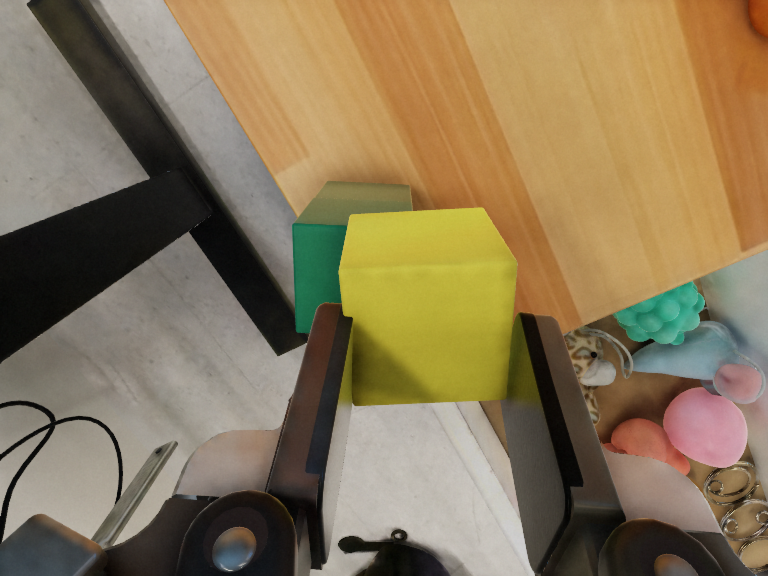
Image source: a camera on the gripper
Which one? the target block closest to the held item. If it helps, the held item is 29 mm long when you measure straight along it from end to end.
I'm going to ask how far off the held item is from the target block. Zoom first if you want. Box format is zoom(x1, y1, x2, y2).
zoom(300, 30, 720, 450)
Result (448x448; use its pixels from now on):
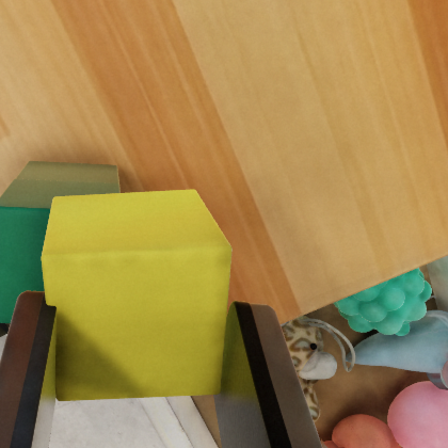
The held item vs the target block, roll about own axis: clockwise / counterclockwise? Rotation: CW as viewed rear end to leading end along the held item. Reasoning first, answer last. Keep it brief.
Across its leading end, its midline runs from x=58, y=259 to x=193, y=252
Matched to the target block, that would run from x=58, y=253 to x=192, y=258
So it's rolled about 5° counterclockwise
=> counterclockwise
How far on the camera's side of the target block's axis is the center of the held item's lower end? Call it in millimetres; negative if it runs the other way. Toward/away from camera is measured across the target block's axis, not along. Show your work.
Leading end at x=125, y=256, target block at x=55, y=271
Gap along the axis ≈ 4.4 mm
Pushed straight on, it lands at x=124, y=249
Its miss has a component of 27.2 px toward the camera
Scale that way ≈ 4.12 px/mm
Offset = 27.2 / 4.12 = 6.6 mm
=> 6.6
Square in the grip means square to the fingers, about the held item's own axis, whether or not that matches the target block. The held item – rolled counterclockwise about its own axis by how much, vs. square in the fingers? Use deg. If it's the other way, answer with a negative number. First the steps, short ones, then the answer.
Across its leading end, its midline runs from x=58, y=259 to x=193, y=252
Square in the fingers, that would run from x=58, y=253 to x=192, y=258
So it's rolled about 6° counterclockwise
=> 6
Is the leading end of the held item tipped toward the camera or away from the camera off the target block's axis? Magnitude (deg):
toward, 4 degrees
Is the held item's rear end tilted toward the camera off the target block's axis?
no
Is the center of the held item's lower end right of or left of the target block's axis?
right
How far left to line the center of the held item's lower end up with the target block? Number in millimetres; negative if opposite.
15.2
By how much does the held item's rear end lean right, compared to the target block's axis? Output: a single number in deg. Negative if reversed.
2
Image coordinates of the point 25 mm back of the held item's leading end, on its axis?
x=135, y=317
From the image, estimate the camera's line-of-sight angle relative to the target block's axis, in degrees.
23 degrees
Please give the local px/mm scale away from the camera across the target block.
4.0
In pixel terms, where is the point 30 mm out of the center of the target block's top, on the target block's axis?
x=40, y=337
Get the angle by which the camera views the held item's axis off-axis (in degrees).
25 degrees
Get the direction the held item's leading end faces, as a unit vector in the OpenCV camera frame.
[0.00, -0.45, 0.89]
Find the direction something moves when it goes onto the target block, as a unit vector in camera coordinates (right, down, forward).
[0.03, -0.39, 0.92]
